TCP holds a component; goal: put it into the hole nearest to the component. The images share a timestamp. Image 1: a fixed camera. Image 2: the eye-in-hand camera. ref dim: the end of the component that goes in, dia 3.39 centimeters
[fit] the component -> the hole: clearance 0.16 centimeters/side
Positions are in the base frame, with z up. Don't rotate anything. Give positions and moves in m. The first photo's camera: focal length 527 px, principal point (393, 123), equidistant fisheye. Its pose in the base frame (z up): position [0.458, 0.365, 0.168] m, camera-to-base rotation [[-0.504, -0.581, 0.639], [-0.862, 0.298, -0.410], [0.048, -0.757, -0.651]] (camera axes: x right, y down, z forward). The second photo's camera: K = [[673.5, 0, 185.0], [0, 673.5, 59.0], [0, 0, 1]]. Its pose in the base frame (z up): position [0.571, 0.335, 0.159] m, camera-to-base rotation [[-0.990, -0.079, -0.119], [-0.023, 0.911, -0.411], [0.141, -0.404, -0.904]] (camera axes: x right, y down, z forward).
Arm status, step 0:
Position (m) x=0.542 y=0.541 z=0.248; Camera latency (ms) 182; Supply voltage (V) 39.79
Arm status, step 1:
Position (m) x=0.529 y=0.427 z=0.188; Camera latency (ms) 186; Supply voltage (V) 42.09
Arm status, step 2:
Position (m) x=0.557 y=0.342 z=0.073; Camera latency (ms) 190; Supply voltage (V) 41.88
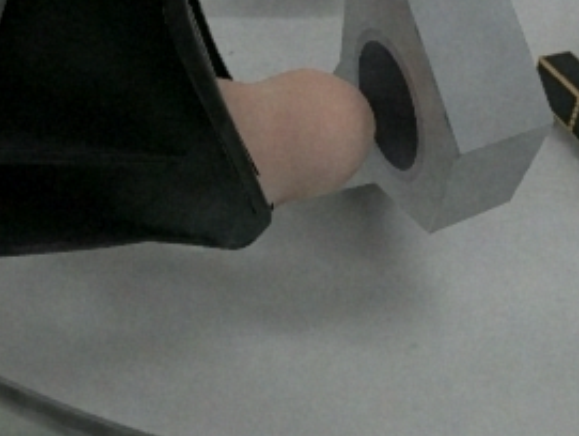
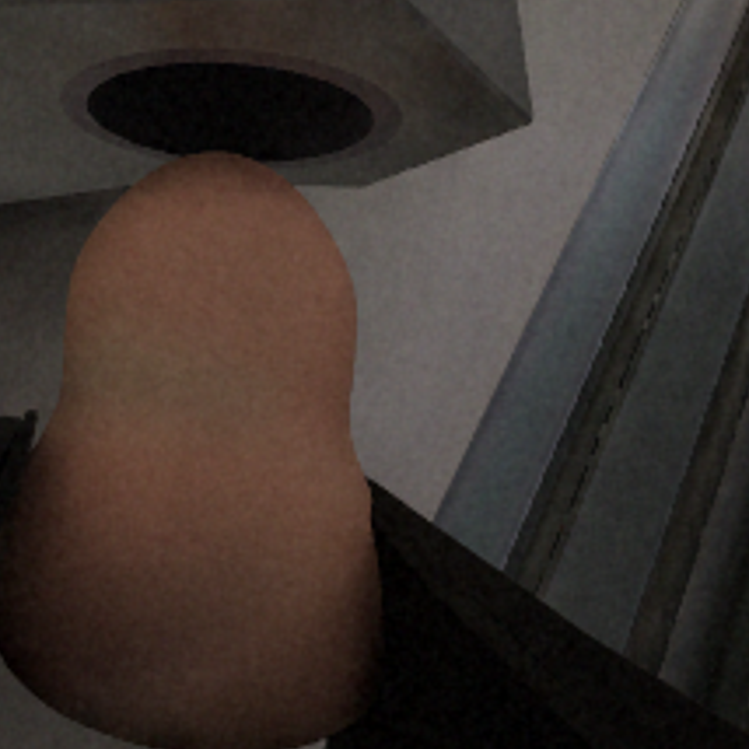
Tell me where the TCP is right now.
x=0.557 y=0.342 z=0.073

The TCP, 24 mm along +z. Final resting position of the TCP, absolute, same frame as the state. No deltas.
x=0.557 y=0.342 z=0.097
